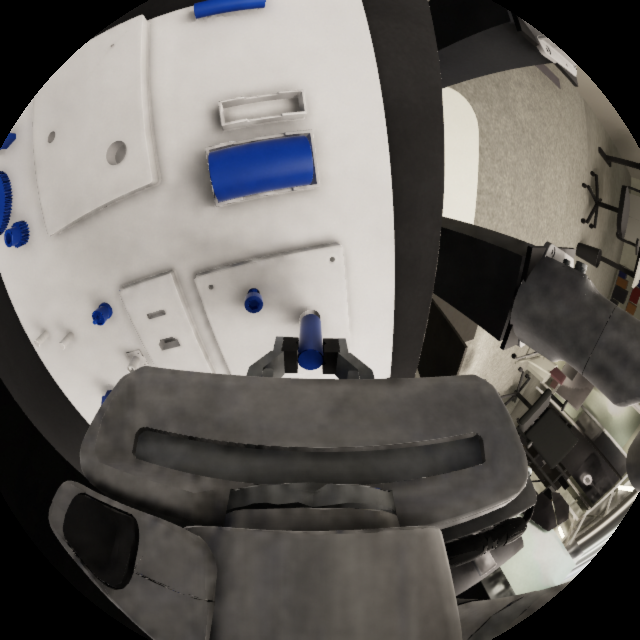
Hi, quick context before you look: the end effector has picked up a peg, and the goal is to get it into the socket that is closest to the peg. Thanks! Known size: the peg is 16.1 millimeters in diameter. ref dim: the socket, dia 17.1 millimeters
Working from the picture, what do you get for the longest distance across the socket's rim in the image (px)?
22 px
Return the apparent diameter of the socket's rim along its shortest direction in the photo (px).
18 px
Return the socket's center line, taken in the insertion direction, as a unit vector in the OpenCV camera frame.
[-0.25, -0.48, 0.84]
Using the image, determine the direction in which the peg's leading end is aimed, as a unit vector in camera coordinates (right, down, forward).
[-0.03, -0.46, 0.89]
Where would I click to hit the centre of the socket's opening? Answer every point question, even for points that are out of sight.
(309, 319)
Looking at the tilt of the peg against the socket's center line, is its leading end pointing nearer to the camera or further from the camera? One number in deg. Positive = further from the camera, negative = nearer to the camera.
6
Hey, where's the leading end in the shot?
(310, 322)
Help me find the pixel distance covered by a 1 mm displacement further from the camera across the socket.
1.1
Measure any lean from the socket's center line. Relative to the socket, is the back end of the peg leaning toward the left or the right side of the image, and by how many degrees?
Toward the left side, 11 degrees
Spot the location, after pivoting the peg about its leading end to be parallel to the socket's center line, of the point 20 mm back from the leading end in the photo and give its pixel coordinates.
(316, 336)
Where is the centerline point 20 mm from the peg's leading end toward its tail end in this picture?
(310, 336)
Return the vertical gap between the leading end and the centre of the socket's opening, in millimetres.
4.6 mm
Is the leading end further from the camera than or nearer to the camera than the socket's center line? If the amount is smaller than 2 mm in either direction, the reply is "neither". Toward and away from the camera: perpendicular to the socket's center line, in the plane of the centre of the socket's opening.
neither
